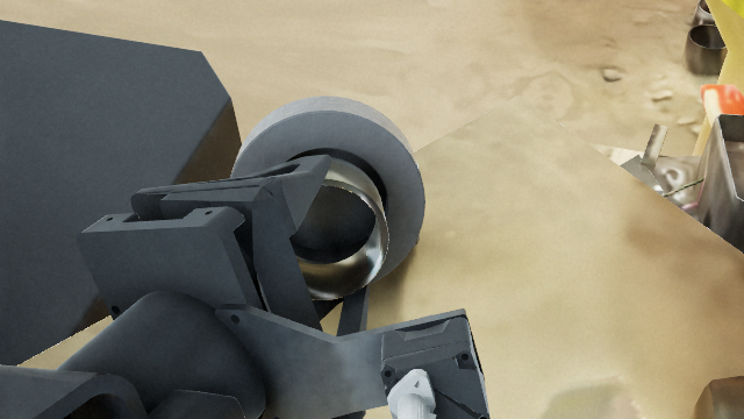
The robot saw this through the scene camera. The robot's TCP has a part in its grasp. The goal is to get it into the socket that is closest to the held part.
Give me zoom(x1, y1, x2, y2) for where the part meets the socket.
zoom(180, 40, 420, 280)
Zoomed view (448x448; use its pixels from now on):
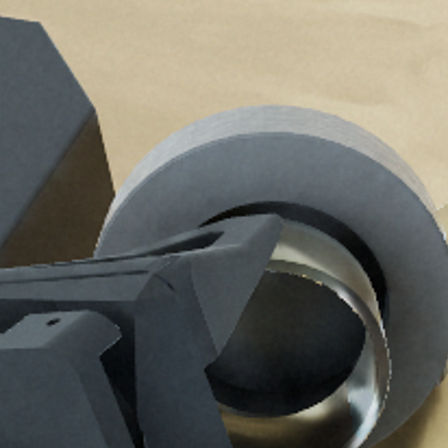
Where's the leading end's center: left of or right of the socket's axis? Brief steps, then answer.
Leading end at [264, 325], socket at [273, 311]
Gap along the axis ≈ 11.7 mm
Pushed straight in, it lands at [264, 307]
Its miss has a component of 9.2 px left
Scale that way ≈ 4.04 px/mm
Offset = 9.2 / 4.04 = 2.3 mm
=> Left
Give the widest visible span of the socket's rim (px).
233 px
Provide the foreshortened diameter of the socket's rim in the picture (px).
212 px
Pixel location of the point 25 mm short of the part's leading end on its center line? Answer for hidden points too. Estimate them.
[265, 367]
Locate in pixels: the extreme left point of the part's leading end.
[147, 324]
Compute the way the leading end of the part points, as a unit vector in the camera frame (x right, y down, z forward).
[-0.07, -0.37, 0.93]
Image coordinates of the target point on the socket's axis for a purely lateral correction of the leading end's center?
[273, 330]
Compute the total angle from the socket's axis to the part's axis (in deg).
2°
